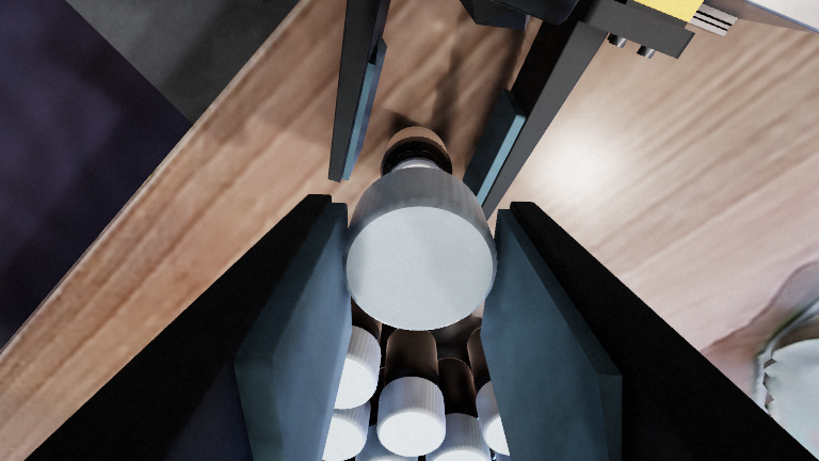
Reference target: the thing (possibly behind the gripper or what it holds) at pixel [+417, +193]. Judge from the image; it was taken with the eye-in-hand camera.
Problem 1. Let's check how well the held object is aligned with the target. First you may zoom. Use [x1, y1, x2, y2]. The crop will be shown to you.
[300, 100, 520, 320]
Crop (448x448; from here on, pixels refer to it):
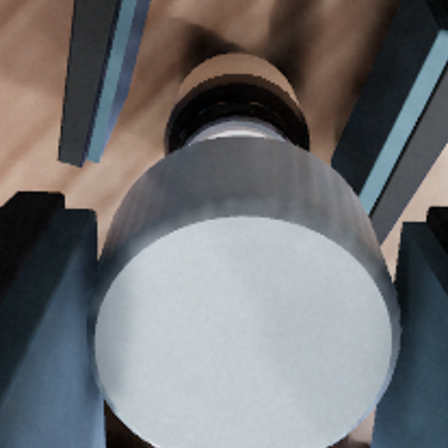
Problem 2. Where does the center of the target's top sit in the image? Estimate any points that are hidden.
(238, 189)
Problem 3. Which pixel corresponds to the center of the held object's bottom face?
(240, 264)
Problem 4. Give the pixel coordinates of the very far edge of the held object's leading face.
(244, 375)
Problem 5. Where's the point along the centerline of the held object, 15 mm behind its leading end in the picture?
(242, 346)
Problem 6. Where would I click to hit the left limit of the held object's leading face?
(106, 269)
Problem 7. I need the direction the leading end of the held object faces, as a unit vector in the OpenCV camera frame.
[0.01, -0.46, 0.89]
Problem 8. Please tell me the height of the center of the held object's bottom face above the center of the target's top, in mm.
31 mm
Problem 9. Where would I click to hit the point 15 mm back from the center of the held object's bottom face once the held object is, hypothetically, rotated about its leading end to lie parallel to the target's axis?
(242, 336)
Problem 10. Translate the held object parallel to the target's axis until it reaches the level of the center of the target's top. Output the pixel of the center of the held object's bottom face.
(236, 175)
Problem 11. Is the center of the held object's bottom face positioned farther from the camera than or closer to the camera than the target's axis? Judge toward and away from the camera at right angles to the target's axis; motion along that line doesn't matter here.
Closer
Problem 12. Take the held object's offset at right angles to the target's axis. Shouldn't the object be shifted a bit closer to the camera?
No
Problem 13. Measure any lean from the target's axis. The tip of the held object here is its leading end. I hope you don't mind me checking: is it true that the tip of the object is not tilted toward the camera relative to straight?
No
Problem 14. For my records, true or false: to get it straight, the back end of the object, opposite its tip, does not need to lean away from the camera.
True
